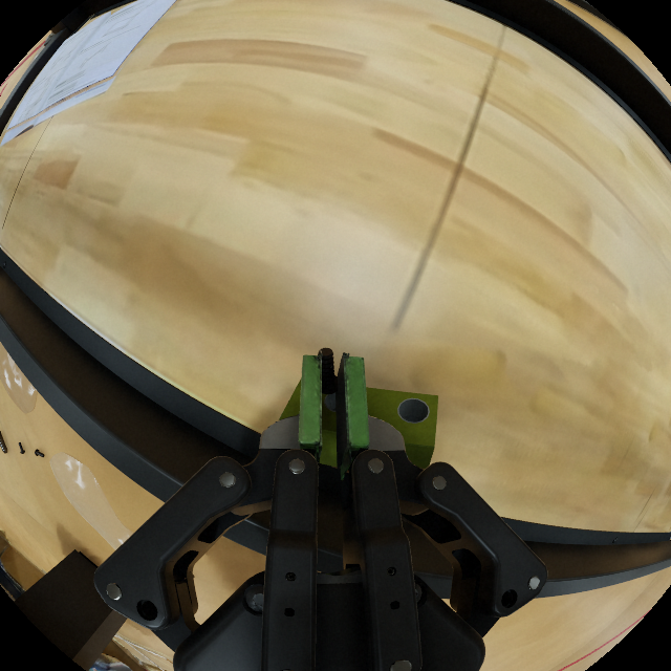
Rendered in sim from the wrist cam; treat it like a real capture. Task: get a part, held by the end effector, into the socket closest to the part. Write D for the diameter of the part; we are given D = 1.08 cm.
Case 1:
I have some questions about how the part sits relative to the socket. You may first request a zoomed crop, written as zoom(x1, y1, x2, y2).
zoom(260, 330, 390, 460)
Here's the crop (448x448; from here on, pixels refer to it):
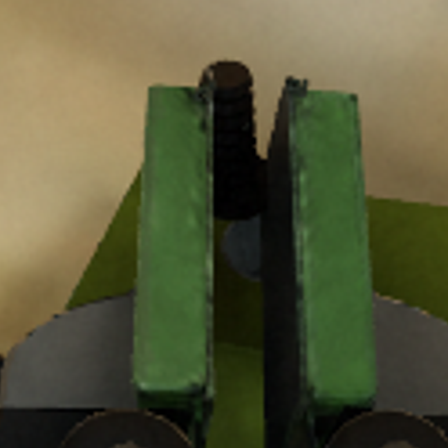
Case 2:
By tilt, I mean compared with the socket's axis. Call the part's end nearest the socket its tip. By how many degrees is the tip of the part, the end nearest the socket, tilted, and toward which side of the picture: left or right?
4° to the left
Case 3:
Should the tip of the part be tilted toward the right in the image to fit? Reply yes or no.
yes
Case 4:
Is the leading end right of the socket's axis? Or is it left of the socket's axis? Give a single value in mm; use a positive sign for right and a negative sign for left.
-4
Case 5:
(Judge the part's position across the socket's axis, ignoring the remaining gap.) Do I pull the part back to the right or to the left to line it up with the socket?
right
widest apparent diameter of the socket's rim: 98 px
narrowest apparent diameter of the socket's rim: 72 px
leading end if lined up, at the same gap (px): (264, 179)
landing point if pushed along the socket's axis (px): (246, 263)
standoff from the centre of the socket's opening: 12 mm
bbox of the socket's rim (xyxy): [225, 205, 322, 279]
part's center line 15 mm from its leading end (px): (228, 105)
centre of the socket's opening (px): (273, 241)
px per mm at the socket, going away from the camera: 5.7
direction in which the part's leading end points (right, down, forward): [0.03, 0.82, 0.57]
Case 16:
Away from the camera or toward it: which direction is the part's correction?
Away from the camera.
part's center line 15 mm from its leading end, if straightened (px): (218, 108)
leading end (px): (235, 202)
